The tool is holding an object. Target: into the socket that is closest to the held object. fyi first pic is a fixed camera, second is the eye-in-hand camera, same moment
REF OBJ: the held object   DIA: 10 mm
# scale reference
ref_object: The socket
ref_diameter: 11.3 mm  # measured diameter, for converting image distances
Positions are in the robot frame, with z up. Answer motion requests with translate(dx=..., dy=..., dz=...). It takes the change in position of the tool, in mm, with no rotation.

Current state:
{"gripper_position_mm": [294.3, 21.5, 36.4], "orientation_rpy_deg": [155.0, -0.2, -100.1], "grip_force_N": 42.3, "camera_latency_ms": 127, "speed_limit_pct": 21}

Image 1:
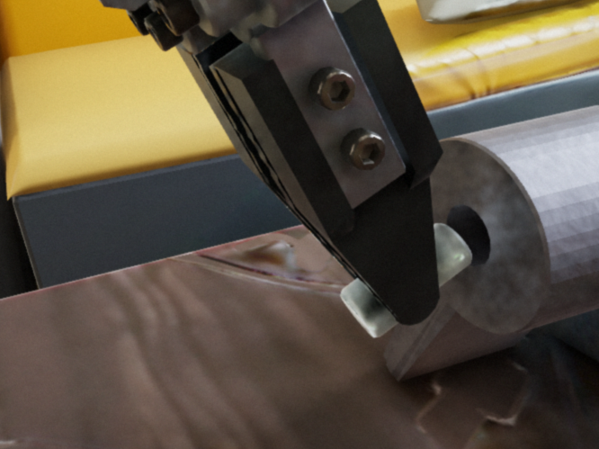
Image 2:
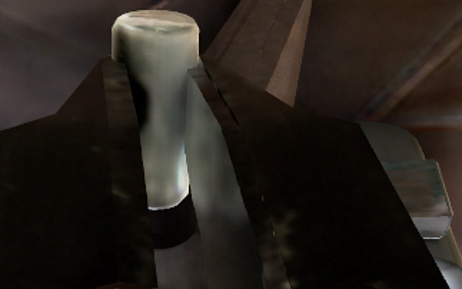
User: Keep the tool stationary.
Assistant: translate(dx=0.0, dy=0.0, dz=0.0)
